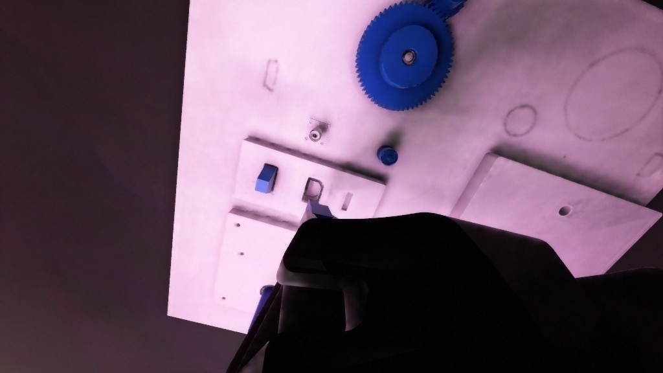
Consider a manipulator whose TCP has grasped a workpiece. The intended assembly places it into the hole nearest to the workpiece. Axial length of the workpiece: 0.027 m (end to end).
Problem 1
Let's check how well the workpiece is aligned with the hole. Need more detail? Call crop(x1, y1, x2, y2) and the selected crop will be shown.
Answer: crop(280, 160, 380, 260)
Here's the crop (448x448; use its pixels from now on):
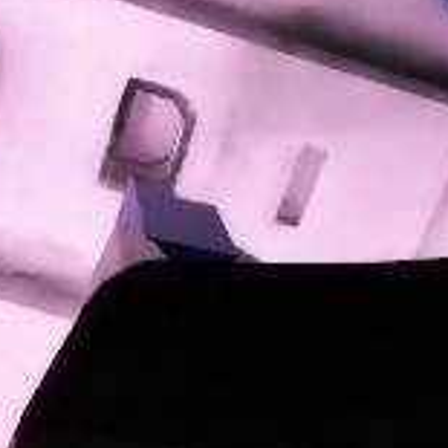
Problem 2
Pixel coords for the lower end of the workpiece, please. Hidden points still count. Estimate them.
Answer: (143, 232)
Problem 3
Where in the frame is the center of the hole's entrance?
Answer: (149, 143)
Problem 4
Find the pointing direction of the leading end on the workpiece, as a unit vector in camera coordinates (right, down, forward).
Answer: [-0.21, -0.31, 0.93]
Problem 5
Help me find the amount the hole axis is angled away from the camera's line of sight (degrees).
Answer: 23.6
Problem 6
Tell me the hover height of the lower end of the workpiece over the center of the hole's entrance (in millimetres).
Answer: 35
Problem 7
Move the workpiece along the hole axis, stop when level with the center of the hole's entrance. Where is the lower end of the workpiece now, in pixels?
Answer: (163, 139)
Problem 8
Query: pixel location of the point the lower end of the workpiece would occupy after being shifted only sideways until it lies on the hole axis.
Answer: (126, 235)
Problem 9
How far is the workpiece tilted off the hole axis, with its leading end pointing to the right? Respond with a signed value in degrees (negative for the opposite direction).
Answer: -11.9
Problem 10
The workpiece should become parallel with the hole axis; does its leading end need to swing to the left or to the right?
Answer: right
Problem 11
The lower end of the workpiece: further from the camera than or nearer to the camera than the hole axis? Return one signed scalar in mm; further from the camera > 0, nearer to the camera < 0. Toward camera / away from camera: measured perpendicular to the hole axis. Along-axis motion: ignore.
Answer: -1
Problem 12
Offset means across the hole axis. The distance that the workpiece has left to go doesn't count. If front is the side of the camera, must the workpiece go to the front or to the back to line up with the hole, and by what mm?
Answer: To the back, 1 mm.
